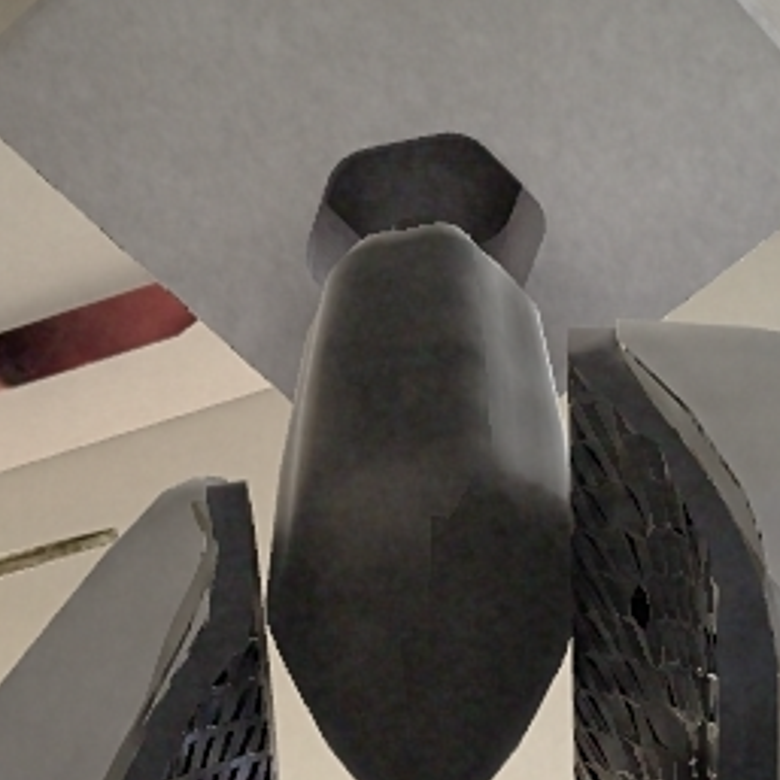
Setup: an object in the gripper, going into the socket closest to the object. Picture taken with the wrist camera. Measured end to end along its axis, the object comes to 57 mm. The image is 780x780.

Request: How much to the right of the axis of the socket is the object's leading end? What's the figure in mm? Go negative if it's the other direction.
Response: -0.3
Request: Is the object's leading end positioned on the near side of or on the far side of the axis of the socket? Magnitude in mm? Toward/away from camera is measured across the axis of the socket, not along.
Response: near side, 3.0 mm
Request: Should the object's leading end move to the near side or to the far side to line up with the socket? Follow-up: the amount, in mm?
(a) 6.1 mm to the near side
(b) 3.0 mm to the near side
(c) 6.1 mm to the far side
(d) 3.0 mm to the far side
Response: d
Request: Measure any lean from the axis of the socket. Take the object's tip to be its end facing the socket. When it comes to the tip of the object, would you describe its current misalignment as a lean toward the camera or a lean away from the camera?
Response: Toward
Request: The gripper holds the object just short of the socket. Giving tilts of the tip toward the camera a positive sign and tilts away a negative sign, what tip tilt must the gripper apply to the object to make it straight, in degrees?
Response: -5°
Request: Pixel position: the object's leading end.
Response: (421, 245)
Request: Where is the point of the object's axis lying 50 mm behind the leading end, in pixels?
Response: (424, 714)
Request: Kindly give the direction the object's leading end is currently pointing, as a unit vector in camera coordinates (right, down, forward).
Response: [0.01, -0.57, 0.83]
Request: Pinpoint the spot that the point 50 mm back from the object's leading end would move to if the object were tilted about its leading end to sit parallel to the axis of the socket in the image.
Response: (429, 654)
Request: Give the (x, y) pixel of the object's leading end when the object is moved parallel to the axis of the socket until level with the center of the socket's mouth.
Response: (420, 207)
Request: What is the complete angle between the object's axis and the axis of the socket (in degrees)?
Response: 5°
